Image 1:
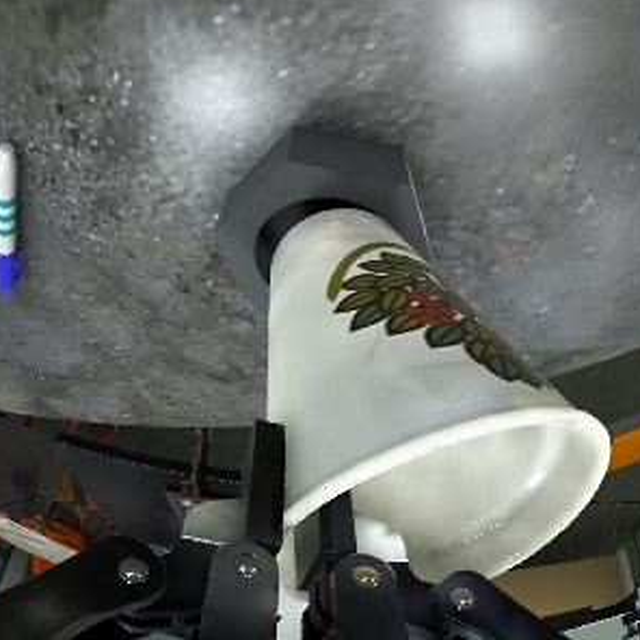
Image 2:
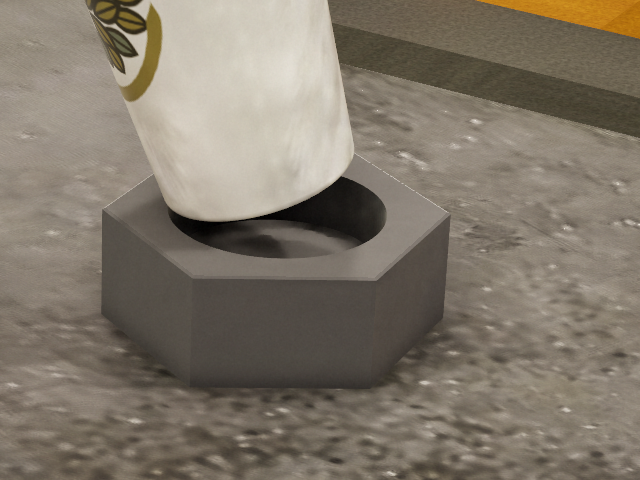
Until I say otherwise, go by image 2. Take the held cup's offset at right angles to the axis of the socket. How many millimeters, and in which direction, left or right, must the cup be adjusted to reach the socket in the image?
6.0 mm, right

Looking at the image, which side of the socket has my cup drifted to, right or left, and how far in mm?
Left, 6.0 mm

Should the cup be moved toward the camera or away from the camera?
toward the camera

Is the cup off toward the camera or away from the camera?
away from the camera

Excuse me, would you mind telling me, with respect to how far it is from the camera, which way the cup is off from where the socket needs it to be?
Too far from the camera

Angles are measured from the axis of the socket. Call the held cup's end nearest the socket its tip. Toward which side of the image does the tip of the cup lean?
Right
